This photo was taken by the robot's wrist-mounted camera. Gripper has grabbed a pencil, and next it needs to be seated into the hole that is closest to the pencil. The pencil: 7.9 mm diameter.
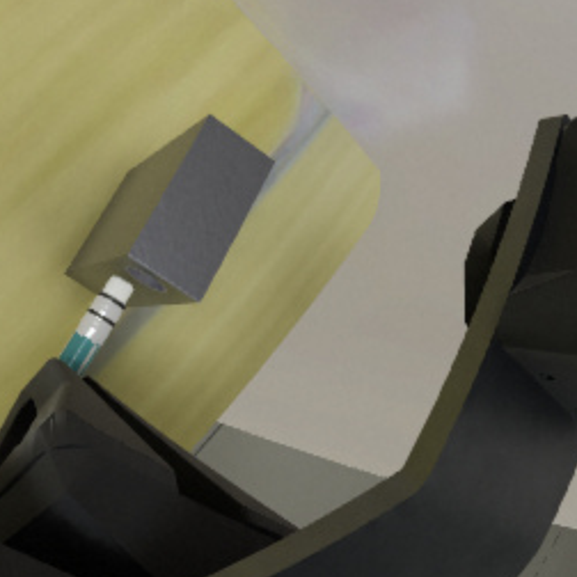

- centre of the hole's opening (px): [146, 279]
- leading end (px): [123, 281]
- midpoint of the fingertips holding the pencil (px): [58, 386]
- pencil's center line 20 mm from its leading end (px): [81, 348]
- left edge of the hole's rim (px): [128, 269]
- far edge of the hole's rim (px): [143, 283]
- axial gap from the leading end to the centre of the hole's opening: 3 mm
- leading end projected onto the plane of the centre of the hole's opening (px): [129, 271]
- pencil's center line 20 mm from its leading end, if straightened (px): [82, 348]

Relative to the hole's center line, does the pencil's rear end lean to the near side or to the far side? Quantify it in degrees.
far side, 2.5°

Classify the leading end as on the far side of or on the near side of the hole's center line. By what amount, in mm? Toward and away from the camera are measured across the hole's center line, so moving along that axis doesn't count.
Unclear from this view: probably between 3 mm to the near side and 8 mm to the far side. I'd look again from closer, or from another side.
